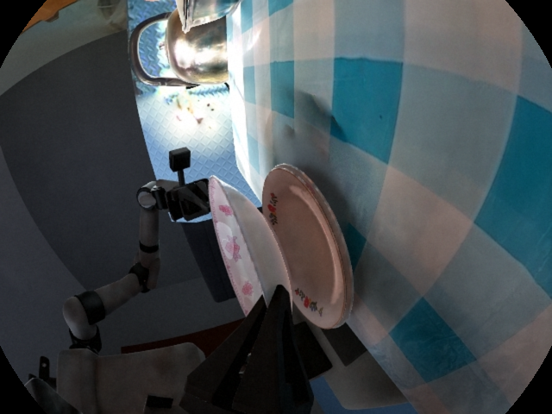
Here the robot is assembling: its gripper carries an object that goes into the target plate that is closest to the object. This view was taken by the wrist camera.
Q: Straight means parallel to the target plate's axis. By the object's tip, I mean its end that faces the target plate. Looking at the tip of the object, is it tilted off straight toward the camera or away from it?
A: Away

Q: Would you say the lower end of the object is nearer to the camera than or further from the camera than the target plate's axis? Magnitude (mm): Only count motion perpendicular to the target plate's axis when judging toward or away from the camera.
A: Can't tell exactly from this view: probably between 9.0 mm nearer and 4.0 mm further. A closer look or another angle would help.

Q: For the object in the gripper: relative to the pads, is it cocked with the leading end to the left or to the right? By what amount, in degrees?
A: 45° right

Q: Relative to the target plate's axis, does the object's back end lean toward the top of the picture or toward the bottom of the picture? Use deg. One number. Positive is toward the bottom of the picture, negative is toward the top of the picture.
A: 1

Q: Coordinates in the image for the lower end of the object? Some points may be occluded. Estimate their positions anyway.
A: (267, 258)

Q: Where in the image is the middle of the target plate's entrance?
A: (293, 250)

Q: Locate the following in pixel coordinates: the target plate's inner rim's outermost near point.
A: (331, 237)

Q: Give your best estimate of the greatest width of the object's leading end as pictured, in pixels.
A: 102

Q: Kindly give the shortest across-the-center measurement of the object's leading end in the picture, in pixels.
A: 30

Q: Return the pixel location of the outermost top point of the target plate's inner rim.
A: (268, 179)

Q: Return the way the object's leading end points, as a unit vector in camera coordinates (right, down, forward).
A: [0.89, -0.25, 0.38]

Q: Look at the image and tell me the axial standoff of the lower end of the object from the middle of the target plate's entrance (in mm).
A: 28.1

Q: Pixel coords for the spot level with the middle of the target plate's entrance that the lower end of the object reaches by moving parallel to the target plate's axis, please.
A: (292, 250)
